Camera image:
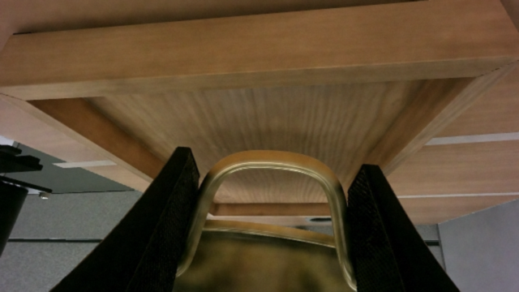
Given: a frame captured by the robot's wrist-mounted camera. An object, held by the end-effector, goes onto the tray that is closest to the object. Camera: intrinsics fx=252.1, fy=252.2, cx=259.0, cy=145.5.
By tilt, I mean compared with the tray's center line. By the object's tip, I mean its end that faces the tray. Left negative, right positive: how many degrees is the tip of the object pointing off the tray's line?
5°
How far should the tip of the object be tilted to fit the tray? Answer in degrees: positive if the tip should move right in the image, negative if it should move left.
-5°
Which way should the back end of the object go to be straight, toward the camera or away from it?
Away from the camera, by 10°.
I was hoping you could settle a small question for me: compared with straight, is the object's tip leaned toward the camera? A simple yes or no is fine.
No
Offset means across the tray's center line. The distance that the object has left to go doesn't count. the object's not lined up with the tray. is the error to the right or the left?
to the right
